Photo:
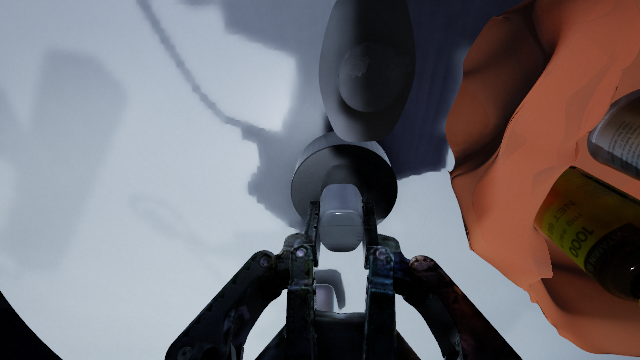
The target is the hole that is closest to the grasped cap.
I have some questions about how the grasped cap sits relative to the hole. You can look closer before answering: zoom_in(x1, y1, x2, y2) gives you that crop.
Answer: zoom_in(280, 140, 420, 280)
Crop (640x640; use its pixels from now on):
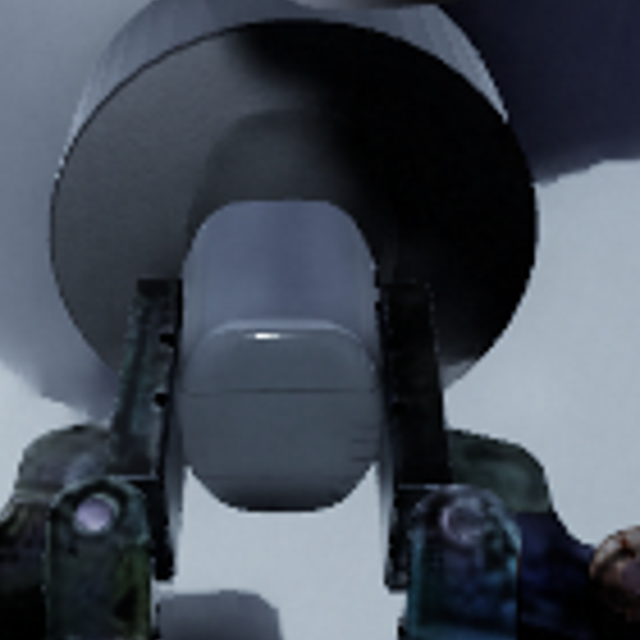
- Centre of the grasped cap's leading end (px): [278, 305]
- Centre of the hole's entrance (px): [290, 250]
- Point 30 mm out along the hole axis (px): [297, 369]
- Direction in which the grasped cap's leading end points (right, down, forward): [0.05, -0.71, 0.70]
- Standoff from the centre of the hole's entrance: 9.7 mm
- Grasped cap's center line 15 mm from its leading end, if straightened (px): [280, 367]
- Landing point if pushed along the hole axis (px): [277, 271]

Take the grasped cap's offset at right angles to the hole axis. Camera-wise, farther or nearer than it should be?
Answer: Farther

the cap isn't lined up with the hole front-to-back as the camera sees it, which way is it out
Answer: back, away from the camera

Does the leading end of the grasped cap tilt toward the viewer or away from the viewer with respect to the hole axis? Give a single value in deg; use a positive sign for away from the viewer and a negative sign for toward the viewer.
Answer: -17

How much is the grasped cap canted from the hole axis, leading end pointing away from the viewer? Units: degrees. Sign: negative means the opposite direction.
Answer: -17
